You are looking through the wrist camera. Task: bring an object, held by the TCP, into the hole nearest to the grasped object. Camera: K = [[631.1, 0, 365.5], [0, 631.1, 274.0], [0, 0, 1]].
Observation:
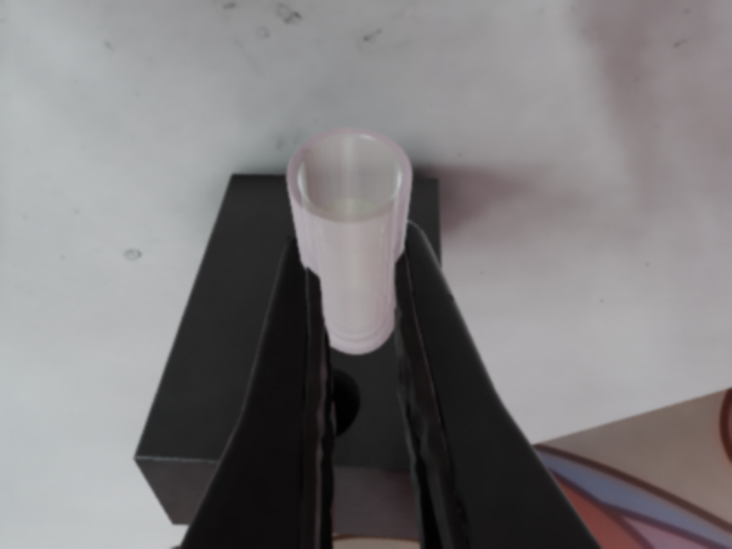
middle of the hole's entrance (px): (318, 401)
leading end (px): (354, 313)
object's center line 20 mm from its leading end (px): (352, 248)
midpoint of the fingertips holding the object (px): (351, 248)
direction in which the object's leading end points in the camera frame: [0.00, 0.52, 0.85]
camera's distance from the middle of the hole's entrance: 13.8 cm
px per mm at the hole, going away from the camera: 4.0
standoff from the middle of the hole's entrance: 33.7 mm
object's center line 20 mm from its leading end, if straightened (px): (349, 226)
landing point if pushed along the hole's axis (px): (359, 418)
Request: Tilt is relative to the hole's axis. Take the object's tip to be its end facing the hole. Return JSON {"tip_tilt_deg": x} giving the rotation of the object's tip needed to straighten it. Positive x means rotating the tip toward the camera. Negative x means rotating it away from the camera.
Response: {"tip_tilt_deg": 12}
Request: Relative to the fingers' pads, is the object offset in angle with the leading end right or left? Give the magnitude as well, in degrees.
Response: 1° left
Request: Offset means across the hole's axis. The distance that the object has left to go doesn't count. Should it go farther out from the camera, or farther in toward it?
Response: Farther out from the camera, 5.0 mm.
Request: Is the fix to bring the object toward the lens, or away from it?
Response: Away from the lens, 5.0 mm.
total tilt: 12°
